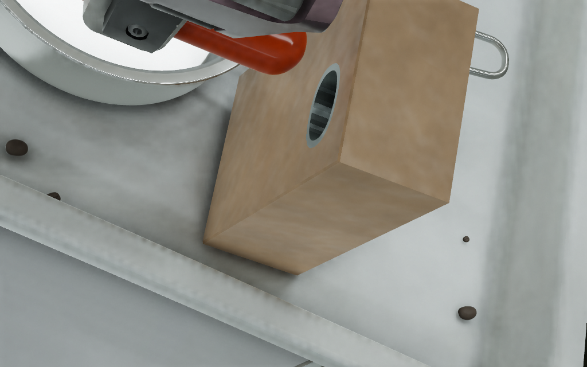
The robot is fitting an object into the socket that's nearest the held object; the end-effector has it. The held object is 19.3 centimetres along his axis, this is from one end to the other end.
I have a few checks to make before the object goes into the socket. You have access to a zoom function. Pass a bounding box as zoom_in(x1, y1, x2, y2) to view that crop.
zoom_in(200, 0, 420, 220)
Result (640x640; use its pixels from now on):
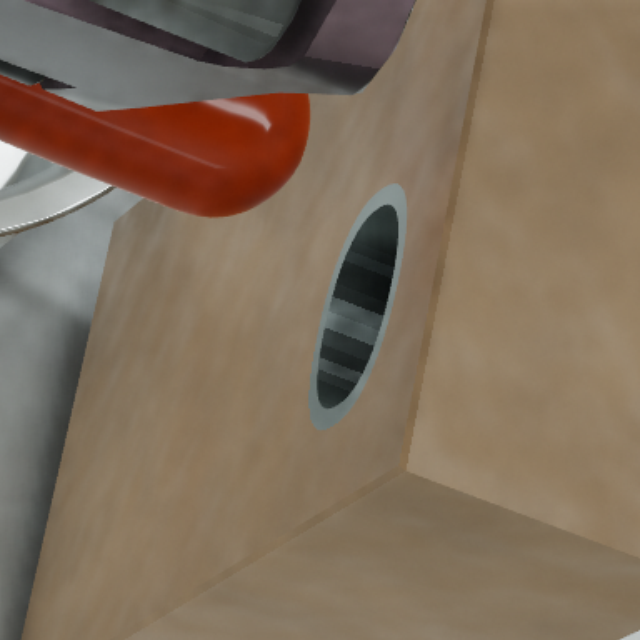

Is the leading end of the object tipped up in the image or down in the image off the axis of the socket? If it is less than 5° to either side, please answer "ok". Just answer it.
ok

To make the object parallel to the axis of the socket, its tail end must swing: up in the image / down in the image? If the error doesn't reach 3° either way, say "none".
none

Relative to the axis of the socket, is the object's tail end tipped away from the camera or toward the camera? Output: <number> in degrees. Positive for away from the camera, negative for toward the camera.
0

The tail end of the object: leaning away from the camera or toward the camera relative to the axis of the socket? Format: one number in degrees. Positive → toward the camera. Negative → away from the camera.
0

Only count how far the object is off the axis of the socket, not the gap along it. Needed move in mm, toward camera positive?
3 mm

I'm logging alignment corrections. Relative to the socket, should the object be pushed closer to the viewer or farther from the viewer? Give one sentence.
It should be pushed closer to the viewer.

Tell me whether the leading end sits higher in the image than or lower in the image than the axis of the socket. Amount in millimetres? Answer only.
Higher, 11 mm

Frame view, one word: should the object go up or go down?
down
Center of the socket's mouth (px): (357, 306)
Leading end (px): (300, 149)
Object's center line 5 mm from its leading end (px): (249, 129)
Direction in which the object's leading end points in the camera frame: [0.89, 0.31, 0.34]
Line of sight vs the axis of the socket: 70°
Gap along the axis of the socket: 9 mm
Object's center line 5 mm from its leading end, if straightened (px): (249, 128)
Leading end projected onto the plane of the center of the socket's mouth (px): (392, 185)
